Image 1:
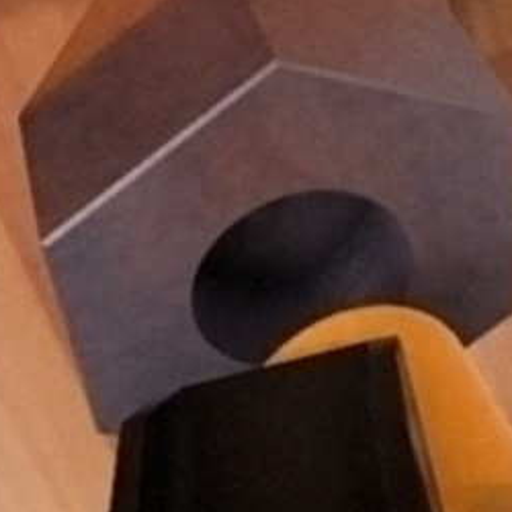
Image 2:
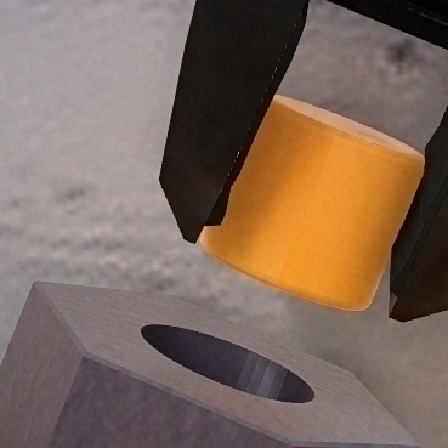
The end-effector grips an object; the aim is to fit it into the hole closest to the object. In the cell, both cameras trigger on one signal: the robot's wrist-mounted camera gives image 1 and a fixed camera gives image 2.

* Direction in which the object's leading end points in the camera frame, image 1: [-0.34, -0.53, 0.78]
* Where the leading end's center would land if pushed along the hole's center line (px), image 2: [245, 369]
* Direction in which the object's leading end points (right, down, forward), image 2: [-0.37, 0.92, 0.08]
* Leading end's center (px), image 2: [282, 277]
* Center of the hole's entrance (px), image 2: [228, 362]
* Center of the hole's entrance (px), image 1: [305, 281]
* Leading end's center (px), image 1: [352, 391]
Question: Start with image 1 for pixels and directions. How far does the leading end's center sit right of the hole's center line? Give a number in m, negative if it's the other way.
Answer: 0.0001
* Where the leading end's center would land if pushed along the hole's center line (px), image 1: [313, 296]
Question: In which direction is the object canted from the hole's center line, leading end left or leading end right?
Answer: Left
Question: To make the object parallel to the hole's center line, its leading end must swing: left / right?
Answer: Right
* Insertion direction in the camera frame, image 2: [-0.38, 0.92, 0.13]
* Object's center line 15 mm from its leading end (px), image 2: [319, 185]
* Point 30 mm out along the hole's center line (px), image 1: [390, 488]
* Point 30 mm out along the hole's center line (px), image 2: [301, 180]
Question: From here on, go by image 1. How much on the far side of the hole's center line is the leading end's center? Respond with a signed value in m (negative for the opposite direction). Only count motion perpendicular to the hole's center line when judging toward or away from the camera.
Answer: 0.0028
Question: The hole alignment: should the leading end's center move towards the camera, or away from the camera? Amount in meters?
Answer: Towards, 0.0028 m
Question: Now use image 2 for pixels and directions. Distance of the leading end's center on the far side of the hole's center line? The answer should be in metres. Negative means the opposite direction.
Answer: 0.0003
